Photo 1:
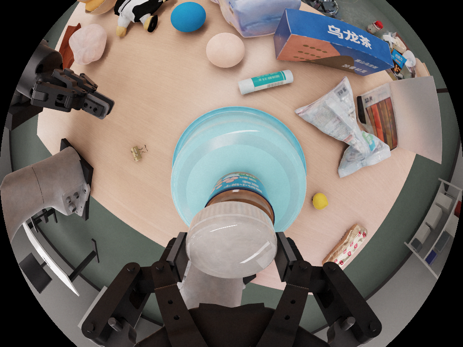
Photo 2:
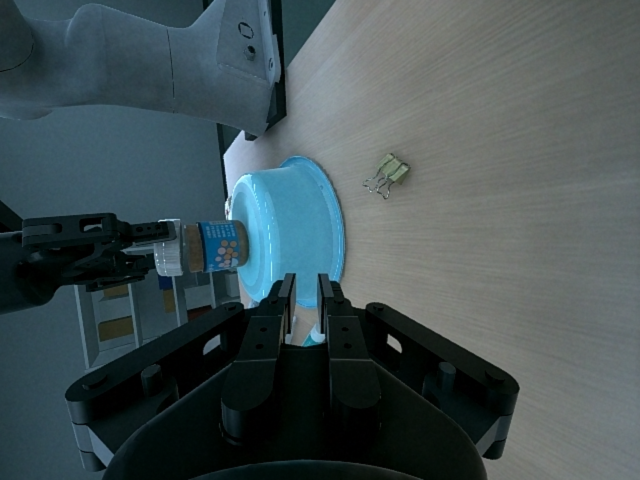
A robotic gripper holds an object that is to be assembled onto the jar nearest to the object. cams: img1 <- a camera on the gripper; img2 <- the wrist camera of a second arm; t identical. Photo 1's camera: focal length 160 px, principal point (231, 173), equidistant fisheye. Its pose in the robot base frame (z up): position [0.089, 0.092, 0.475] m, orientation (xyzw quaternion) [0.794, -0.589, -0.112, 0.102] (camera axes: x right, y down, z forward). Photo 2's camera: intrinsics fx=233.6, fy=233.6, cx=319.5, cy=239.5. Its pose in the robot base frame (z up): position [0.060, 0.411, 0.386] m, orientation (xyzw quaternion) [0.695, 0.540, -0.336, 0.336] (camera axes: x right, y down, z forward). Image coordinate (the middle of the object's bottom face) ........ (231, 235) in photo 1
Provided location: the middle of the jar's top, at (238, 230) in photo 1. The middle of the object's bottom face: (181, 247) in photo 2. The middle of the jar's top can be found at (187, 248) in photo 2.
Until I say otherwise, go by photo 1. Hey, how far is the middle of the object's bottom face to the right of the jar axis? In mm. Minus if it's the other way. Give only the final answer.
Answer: -5.3
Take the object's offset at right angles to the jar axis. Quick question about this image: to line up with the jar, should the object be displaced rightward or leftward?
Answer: It should be displaced rightward.
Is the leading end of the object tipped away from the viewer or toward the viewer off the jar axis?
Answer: Toward
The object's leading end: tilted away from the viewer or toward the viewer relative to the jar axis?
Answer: Toward
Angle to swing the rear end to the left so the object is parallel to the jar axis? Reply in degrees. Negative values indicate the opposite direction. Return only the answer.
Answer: 4
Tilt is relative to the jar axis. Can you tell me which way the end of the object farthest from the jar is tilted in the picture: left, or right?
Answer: Right
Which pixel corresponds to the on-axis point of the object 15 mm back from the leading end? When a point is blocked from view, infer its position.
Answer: (231, 249)
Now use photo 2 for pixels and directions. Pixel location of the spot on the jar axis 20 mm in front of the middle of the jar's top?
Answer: (169, 250)
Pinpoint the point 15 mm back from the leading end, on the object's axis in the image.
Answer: (167, 247)
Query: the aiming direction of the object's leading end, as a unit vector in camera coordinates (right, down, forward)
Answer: [0.89, -0.03, 0.46]
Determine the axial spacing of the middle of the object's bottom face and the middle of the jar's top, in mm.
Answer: 6.5
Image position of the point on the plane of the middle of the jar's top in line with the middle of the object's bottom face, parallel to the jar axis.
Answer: (187, 246)
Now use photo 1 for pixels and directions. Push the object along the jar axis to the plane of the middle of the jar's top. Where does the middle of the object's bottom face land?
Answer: (231, 230)
